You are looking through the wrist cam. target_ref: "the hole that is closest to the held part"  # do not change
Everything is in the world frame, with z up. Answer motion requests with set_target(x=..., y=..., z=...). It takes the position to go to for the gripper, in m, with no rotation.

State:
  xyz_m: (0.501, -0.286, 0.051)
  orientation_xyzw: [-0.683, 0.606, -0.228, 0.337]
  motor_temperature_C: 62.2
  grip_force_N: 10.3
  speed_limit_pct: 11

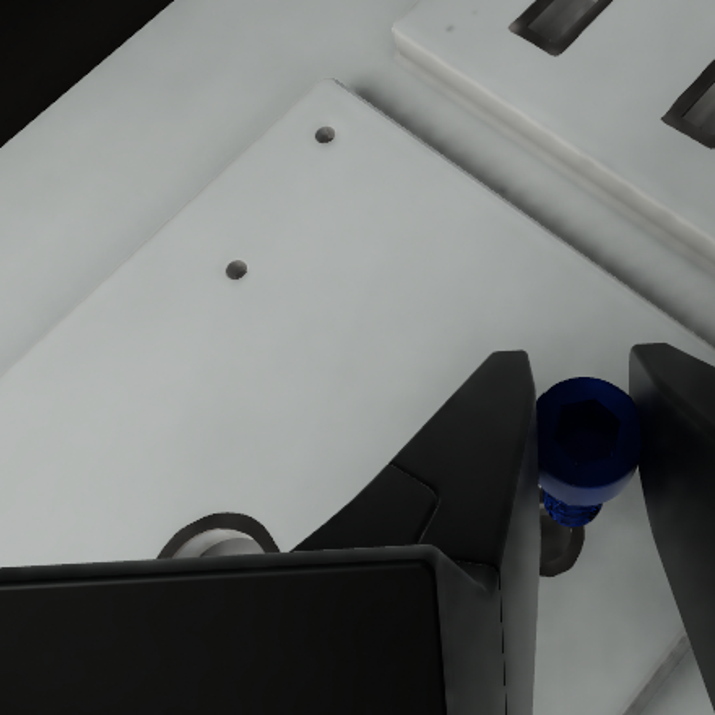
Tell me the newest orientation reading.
[-0.683, 0.606, -0.228, 0.337]
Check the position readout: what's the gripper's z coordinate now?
0.051 m
